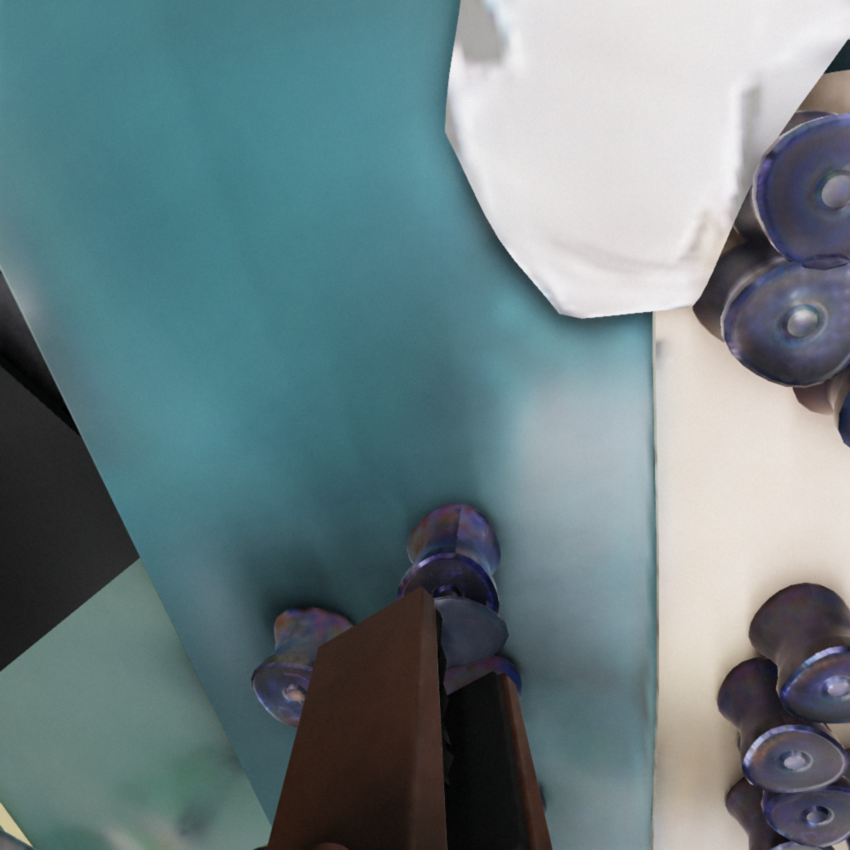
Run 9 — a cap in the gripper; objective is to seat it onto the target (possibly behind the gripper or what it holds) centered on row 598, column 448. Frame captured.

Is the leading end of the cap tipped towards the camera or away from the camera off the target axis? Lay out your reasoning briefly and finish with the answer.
If it were straight, the cap would be seen about 44° from end-on
It's seen about 47° from end-on
Its tail end leans 47 - 44 = 3° away from the camera, so its leading end points towards the camera
Answer: towards

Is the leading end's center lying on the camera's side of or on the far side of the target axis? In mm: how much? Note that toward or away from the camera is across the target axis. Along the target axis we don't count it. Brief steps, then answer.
Leading end at [457, 630], target at [448, 598]
Gap along the axis ≈ 9.8 mm
Pushed straight on, it lands at [460, 598]
Its miss has a component of 1.4 px towards the camera
Scale that way ≈ 3.48 px/mm
Offset = 1.4 / 3.48 = 0.4 mm
Answer: camera's side, 0.4 mm

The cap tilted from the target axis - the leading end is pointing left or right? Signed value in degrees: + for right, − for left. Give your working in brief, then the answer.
Leading end at [457, 630]
10 mm back along its center line: [458, 669]
If it were straight, that would be at [454, 667]
The difference has a component of 4.4 px right
At about 5.12 px/mm, that's 4.4 / 5.12 = 0.9 mm
Its tail end leans asin(0.9 / 10) = 5° that way, so its leading end points left
Answer: -5

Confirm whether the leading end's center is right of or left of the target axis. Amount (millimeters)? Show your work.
Leading end at [457, 630], target at [448, 598]
Gap along the axis ≈ 9.8 mm
Pushed straight on, it lands at [460, 598]
Its miss has a component of 12.5 px right
Scale that way ≈ 4.48 px/mm
Offset = 12.5 / 4.48 = 2.8 mm
Answer: right, 2.8 mm

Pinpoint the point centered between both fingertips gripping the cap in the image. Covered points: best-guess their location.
[418, 669]

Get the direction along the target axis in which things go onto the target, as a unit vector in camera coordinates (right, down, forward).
[0.11, -0.43, 0.89]

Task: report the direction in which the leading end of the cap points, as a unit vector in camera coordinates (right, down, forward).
[0.03, -0.49, 0.87]

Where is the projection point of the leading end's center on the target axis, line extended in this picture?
[444, 630]
